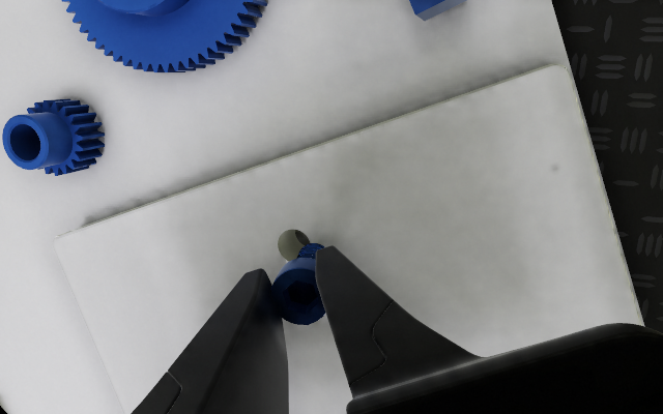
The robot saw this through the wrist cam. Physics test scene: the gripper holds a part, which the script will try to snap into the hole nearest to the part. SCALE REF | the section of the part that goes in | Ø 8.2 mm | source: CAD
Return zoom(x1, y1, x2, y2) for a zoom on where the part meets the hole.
zoom(240, 170, 390, 320)
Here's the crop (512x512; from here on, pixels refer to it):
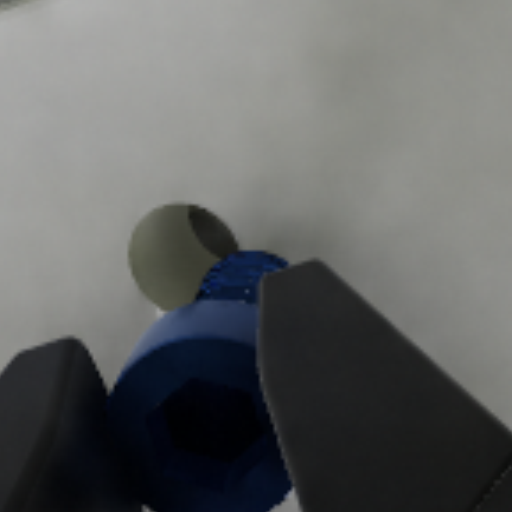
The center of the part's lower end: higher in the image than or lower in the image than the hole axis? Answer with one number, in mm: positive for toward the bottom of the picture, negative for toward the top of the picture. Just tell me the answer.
2
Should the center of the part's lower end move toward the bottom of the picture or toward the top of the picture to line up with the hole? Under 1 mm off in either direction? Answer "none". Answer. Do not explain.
Up
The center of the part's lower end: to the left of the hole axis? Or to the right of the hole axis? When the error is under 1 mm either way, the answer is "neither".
Right
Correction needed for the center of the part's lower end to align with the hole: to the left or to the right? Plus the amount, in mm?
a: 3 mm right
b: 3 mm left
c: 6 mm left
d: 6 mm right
c
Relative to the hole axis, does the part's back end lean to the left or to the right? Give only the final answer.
Right
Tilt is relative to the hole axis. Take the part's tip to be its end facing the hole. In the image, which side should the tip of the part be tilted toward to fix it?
Right
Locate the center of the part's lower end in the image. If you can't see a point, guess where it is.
(253, 300)
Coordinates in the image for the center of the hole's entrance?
(183, 260)
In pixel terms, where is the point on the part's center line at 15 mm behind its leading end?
(230, 365)
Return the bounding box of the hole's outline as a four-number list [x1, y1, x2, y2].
[129, 204, 239, 315]
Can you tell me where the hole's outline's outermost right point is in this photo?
(239, 265)
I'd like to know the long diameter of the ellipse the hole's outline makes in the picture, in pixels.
117
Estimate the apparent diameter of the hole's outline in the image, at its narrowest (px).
103
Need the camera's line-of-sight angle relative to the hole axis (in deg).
26
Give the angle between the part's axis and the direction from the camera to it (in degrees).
18
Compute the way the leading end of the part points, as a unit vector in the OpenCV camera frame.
[0.07, -0.21, 0.97]
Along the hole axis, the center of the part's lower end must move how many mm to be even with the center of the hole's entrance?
2 mm
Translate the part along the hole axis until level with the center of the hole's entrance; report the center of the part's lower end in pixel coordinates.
(262, 292)
